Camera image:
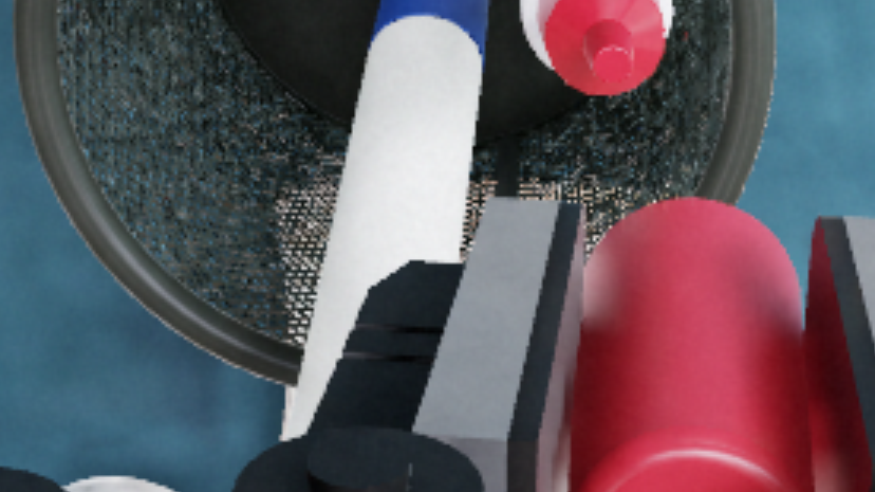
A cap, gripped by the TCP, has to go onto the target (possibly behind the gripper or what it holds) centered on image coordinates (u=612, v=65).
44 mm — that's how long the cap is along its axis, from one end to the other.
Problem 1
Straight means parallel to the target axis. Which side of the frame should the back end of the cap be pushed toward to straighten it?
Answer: Right

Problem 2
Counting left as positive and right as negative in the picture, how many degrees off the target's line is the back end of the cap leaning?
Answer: 4°

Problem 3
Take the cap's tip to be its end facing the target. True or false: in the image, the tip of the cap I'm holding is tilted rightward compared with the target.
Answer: True

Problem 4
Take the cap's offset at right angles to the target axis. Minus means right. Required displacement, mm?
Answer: 3 mm

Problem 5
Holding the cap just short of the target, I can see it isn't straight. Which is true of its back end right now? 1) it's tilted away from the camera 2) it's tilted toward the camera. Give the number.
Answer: 2

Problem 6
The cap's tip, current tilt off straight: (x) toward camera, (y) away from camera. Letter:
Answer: y

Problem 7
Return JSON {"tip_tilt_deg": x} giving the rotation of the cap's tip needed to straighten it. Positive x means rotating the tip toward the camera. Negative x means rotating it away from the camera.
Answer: {"tip_tilt_deg": 4}

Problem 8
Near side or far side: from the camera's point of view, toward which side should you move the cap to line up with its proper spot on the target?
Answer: Near side

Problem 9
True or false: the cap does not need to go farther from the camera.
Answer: True
